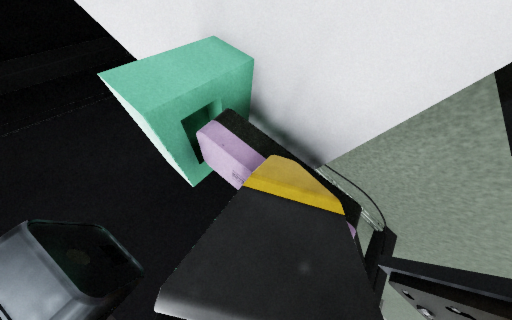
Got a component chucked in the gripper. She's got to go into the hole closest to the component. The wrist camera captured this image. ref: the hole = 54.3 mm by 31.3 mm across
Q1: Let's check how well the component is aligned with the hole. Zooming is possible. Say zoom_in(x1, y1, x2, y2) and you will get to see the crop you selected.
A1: zoom_in(160, 40, 300, 180)
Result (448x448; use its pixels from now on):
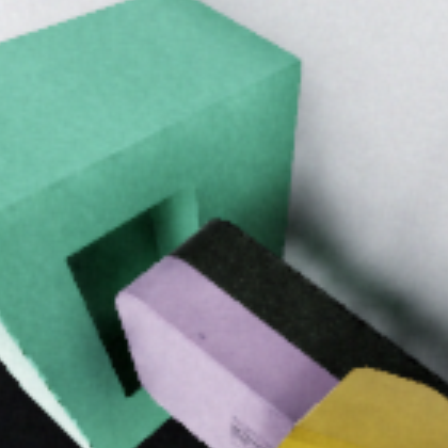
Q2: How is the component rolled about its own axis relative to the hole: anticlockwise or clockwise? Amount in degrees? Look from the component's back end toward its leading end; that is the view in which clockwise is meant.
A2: Anticlockwise, 1°
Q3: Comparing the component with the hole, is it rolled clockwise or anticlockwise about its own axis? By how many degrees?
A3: Anticlockwise, 1°
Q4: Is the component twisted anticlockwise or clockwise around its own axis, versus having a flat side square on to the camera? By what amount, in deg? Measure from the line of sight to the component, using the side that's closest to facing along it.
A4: Clockwise, 24°
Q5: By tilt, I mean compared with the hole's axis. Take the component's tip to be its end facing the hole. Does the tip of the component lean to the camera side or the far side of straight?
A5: It leans to the camera side, by 6°.
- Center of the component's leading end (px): [167, 306]
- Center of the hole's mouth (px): [156, 305]
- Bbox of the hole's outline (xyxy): [63, 181, 210, 399]
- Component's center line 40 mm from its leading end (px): [295, 408]
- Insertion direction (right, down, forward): [-0.76, -0.60, 0.25]
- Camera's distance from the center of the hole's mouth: 12.3 cm
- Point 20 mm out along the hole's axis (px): [214, 354]
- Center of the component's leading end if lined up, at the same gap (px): [162, 311]
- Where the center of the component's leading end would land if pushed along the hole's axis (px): [160, 300]
